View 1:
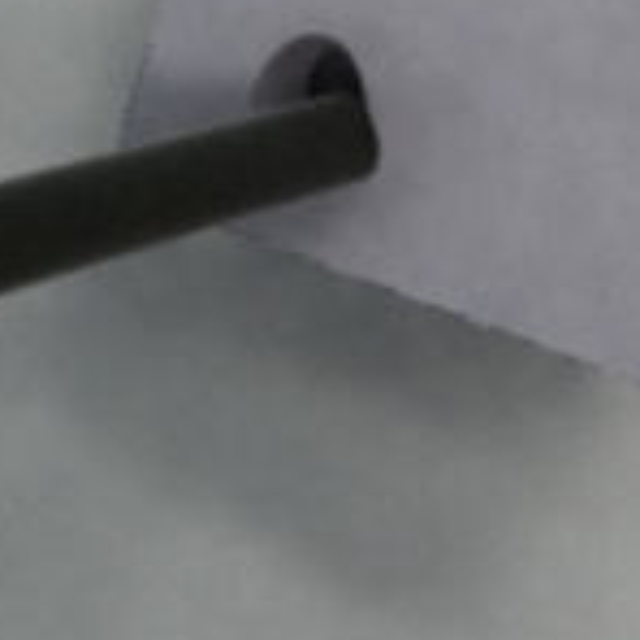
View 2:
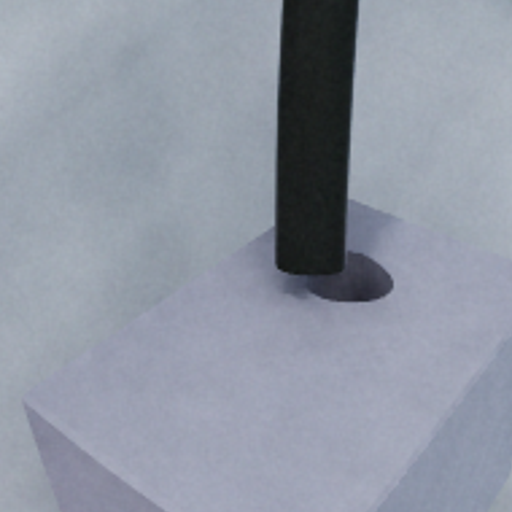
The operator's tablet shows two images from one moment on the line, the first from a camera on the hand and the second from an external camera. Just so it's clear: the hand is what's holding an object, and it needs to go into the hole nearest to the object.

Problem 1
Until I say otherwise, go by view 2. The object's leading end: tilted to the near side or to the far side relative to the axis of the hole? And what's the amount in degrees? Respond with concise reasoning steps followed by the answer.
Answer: If it were straight, the object would be seen about 55° from end-on
It's seen about 65° from end-on
Its tail end leans 65 - 55 = 10° to the far side, so its leading end points to the near side
So: near side, 10 deg
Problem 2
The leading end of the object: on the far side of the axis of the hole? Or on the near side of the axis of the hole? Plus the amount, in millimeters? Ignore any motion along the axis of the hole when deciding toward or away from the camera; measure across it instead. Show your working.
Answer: View 2: leading end at [310, 261], hole at [348, 277]
View 1: leading end at [337, 140], hole at [309, 94]
Let g be the gap along the axis, d the offset away from view 2's camera, and s the offset to the right in view 2
s ≈ -4.1 mm
In view 2 it looks 1.4 mm out along the axis: 0.81 g + 0.59 d + 0.02 s = 1.4
In view 1 it looks -1.3 mm out along the axis: 0.27 g + 0.96 d + 0.04 s = -1.3
Solving: g = 3.4 mm, d = -2.1 mm
So: near side, 2.1 mm
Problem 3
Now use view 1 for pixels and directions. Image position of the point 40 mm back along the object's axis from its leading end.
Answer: [88, 212]
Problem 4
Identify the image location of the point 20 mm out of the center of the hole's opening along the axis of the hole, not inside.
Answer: [237, 110]
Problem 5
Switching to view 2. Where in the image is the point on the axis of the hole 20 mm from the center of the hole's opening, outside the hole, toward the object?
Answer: [358, 105]
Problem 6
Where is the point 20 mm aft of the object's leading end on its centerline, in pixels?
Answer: [316, 67]
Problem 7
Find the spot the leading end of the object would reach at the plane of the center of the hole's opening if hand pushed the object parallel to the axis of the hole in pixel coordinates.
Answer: [310, 287]
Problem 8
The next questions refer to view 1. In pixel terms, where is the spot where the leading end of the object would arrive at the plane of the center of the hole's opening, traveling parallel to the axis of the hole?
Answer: [348, 137]
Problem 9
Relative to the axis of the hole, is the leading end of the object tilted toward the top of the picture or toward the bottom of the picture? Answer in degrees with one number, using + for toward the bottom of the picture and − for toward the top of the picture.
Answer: 0
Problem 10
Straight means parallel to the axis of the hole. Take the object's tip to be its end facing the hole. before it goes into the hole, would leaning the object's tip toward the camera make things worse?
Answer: yes
